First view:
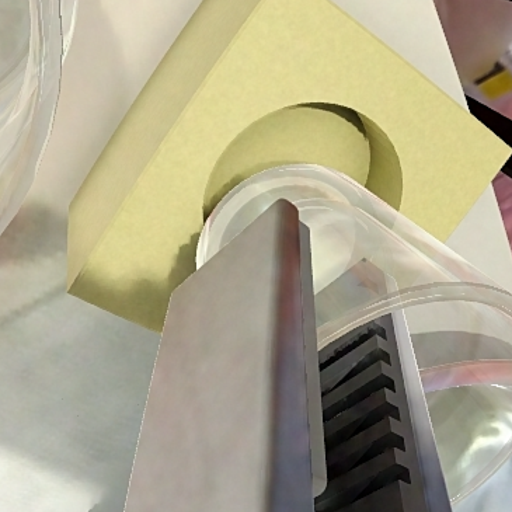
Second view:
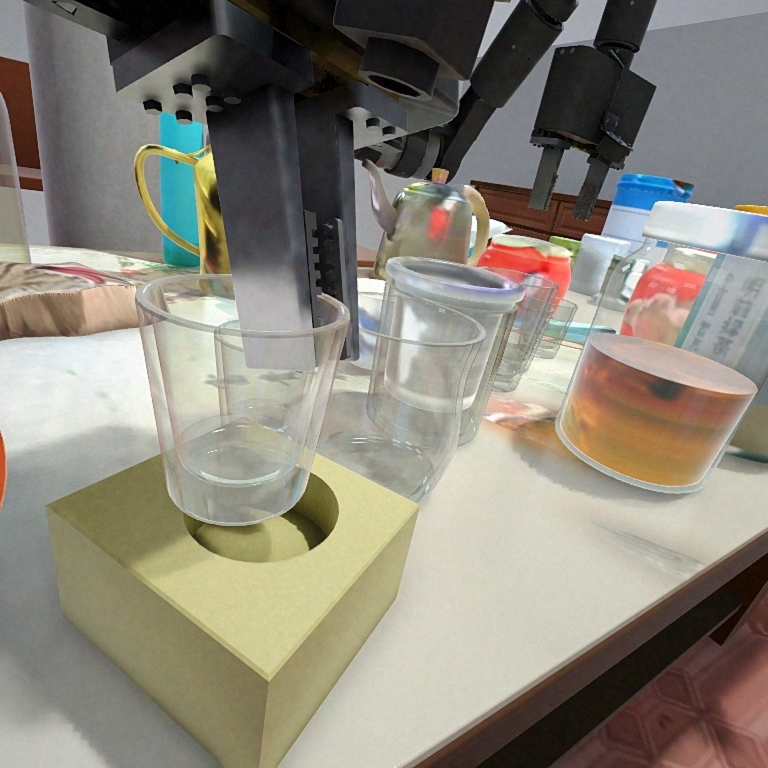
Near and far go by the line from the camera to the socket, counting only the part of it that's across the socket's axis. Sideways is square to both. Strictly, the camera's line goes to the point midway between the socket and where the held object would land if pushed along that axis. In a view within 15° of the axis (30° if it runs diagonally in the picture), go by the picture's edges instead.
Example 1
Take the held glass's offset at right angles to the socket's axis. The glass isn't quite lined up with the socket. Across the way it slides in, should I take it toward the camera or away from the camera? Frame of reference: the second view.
toward

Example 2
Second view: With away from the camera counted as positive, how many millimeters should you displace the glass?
-6 mm

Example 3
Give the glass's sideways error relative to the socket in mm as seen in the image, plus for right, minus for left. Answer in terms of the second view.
-7 mm

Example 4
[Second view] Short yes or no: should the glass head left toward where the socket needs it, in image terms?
No

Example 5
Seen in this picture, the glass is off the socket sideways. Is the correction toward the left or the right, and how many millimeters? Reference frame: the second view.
Toward the right, 7 mm
